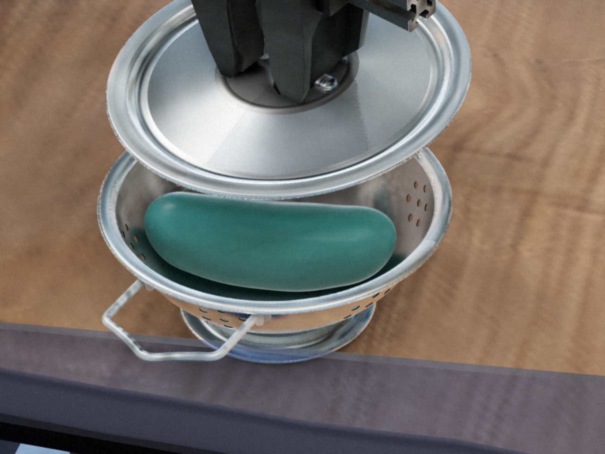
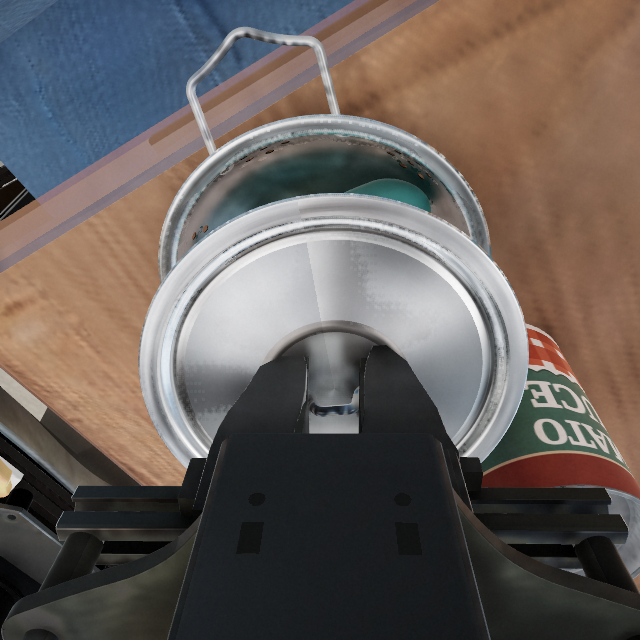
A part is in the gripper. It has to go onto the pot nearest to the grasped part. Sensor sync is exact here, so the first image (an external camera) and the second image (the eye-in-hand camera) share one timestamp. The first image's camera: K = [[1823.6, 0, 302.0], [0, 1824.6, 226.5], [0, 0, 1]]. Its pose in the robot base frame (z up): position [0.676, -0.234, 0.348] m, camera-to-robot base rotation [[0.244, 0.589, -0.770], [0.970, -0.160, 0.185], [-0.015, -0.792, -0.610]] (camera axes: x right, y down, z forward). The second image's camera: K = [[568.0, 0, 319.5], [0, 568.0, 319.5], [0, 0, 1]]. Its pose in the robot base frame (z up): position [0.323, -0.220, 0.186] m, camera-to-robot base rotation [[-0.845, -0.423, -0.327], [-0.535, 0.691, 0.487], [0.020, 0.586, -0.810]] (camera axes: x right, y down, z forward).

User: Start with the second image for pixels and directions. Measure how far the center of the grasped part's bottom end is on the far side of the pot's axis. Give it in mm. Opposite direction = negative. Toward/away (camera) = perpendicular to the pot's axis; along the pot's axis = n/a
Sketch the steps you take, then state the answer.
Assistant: The second image: leading end at (333, 378), pot at (325, 284)
The first image: leading end at (288, 79), pot at (274, 195)
Let g be the gap along the axis, d the offset away from the second image's camera, and s the offset to the right in the second image
s ≈ 0.9 mm
In the second image it looks 25.1 mm out along the axis: 0.53 g + 0.84 d = 25.1
In the first image it looks 31.6 mm out along the axis: 0.8 g + 0.44 d + 0.4 s = 31.6
Solving: g = 34.6 mm, d = 8.0 mm
=> 8.0

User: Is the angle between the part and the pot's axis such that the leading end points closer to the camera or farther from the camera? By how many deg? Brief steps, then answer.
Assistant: Leading end at (333, 378)
10 mm back along its center line: (335, 401)
If it were straight, that would be at (335, 405)
The difference has a component of 4.0 px closer to the camera
At about 2.89 px/mm, that's 4.0 / 2.89 = 1.4 mm
Its back end leans asin(1.4 / 10) = 8° that way, so its leading end points farther from the camera
=> Farther, 8°
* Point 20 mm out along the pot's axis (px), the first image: (273, 137)
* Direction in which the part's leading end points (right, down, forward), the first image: [0.11, 0.72, 0.68]
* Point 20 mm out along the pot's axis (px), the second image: (327, 322)
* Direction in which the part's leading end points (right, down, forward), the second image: [-0.02, -0.47, 0.88]
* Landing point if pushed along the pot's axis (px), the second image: (329, 305)
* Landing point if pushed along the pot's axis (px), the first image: (290, 181)
